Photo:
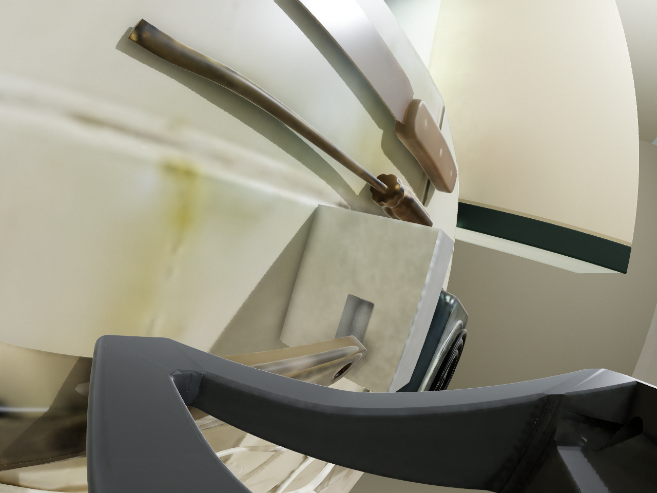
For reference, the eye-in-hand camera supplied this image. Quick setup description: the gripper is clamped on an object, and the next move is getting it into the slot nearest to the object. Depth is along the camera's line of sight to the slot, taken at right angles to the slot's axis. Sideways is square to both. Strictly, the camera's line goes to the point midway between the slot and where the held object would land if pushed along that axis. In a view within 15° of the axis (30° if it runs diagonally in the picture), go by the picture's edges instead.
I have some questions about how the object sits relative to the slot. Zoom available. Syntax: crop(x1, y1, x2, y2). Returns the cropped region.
crop(200, 200, 430, 430)
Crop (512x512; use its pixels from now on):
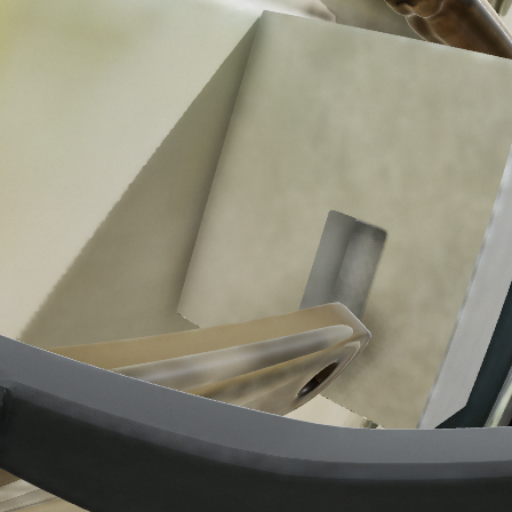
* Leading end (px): [333, 353]
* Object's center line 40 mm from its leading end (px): [210, 386]
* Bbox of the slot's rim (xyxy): [290, 208, 388, 361]
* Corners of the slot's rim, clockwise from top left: [329, 208], [388, 230], [345, 361], [290, 334]
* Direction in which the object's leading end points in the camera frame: [0.47, 0.21, 0.86]
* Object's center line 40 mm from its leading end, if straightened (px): [186, 392]
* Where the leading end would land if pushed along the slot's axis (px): [348, 348]
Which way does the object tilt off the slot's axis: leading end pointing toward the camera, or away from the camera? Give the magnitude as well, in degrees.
Away, 6°
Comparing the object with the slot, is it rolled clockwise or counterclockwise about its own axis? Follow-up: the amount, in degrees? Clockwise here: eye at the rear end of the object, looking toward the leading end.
Clockwise, 23°
